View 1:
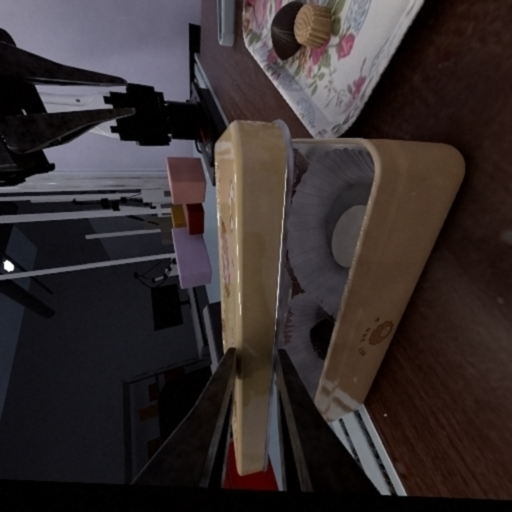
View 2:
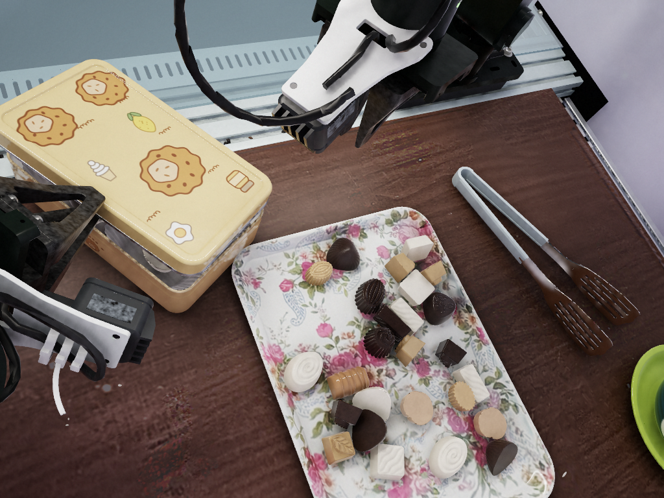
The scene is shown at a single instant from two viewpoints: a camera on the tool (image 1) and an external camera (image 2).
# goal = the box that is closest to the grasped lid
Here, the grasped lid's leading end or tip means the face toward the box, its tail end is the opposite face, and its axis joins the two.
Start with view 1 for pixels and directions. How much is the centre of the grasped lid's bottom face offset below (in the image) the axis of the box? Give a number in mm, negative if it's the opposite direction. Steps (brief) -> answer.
Leading end at (249, 295), box at (277, 287)
Gap along the axis ≈ 21.5 mm
Pushed straight on, it lands at (277, 289)
Its miss has a component of 1.6 px down in the image
Scale that way ≈ 1.41 px/mm
Offset = 1.6 / 1.41 = 1.1 mm
Answer: 1.1
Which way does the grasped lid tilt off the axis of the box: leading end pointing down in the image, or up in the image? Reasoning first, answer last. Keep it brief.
Leading end at (249, 295)
10 mm back along its center line: (235, 297)
If it were straight, that would be at (235, 298)
The difference has a component of 1.7 px up in the image
At about 1.51 px/mm, that's 1.7 / 1.51 = 1.1 mm
Its tail end leans asin(1.1 / 10) = 6° that way, so its leading end points down in the image
Answer: Down
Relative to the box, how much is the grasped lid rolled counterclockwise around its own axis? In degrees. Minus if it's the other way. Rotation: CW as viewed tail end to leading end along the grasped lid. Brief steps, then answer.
Across its leading end, its midline runs from (248, 390) to (252, 133)
Matched to the box, that would run from (246, 384) to (255, 133)
So it's rolled about 4° counterclockwise
Answer: 4
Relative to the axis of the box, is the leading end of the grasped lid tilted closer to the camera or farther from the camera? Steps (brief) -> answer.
If it were straight, the grasped lid would be seen about 72° from end-on
It's seen about 80° from end-on
Its tail end leans 80 - 72 = 8° farther from the camera, so its leading end points closer to the camera
Answer: Closer
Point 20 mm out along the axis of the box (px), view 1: (252, 293)
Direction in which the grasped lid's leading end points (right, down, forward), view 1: [0.98, -0.06, 0.21]
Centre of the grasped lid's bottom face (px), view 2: (139, 166)
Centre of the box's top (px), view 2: (141, 181)
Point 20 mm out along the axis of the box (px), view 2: (140, 168)
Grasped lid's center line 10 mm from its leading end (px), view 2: (140, 158)
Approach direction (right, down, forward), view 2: [-0.28, 0.43, 0.86]
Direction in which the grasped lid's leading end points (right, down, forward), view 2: [-0.38, 0.54, 0.76]
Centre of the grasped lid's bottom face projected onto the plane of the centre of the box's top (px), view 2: (139, 180)
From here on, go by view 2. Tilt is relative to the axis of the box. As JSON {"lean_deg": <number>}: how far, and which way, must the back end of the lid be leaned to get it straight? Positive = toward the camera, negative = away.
{"lean_deg": 7}
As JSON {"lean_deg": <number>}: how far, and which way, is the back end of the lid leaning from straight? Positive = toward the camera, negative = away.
{"lean_deg": -7}
